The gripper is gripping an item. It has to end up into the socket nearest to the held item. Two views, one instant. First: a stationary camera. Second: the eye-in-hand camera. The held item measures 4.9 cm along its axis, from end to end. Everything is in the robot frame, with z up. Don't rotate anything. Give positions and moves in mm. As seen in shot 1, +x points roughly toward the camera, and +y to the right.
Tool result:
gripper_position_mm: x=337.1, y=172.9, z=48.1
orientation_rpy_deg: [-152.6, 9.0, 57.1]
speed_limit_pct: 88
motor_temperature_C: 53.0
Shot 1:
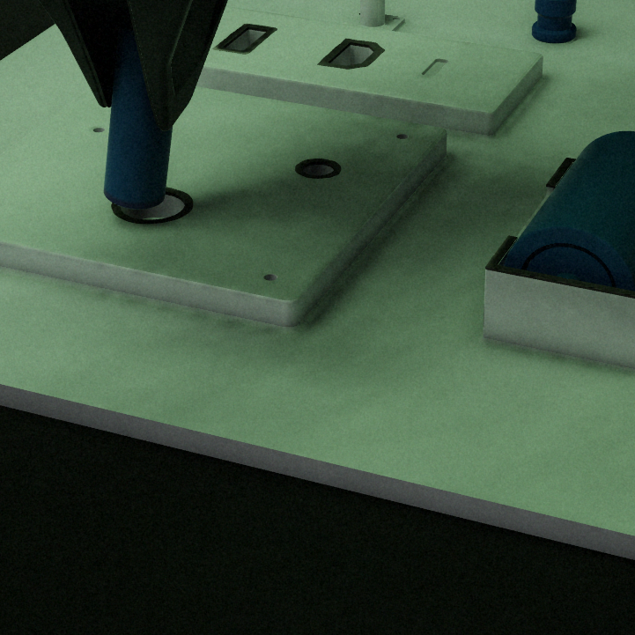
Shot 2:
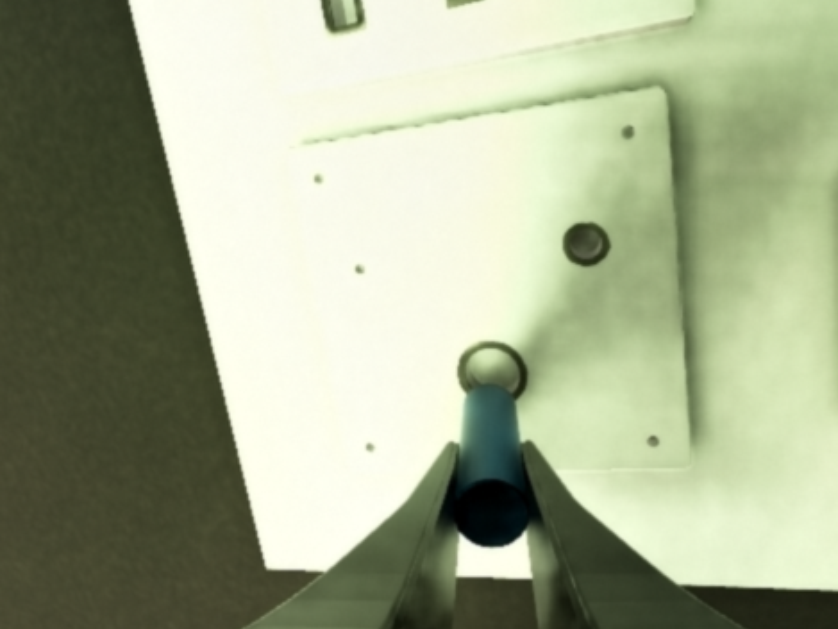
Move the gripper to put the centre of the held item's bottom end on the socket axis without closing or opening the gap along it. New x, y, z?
x=330.6, y=177.3, z=48.1
